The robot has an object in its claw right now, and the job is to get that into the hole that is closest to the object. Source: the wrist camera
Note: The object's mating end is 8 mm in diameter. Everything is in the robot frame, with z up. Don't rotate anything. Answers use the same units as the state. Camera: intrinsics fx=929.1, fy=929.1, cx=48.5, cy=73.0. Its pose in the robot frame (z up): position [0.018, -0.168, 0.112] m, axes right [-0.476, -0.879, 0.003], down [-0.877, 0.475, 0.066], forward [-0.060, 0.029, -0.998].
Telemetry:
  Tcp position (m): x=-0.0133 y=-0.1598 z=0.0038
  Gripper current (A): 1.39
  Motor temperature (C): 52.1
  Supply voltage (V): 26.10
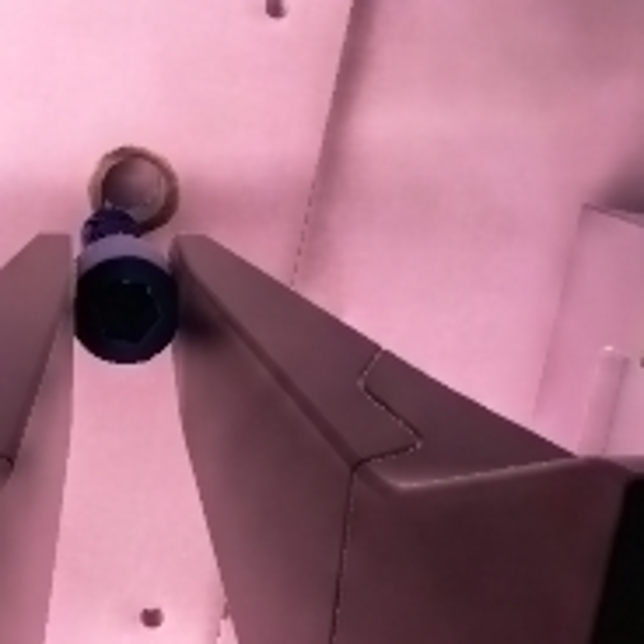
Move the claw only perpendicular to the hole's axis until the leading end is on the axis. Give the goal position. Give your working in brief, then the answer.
Now at x=-0.0133 y=-0.1598 z=0.0038
Move by x=0.0035 y=-0.0058 z=0.0000
x: -0.0133 + 0.0035 = -0.0098
y: -0.1598 - 0.0058 = -0.1656
z: 0.0038 + 0.0000 = 0.0038
Answer: x=-0.0098 y=-0.1656 z=0.0038
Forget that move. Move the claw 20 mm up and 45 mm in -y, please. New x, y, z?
x=-0.0133 y=-0.2048 z=0.0238
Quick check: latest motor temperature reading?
52.1 C
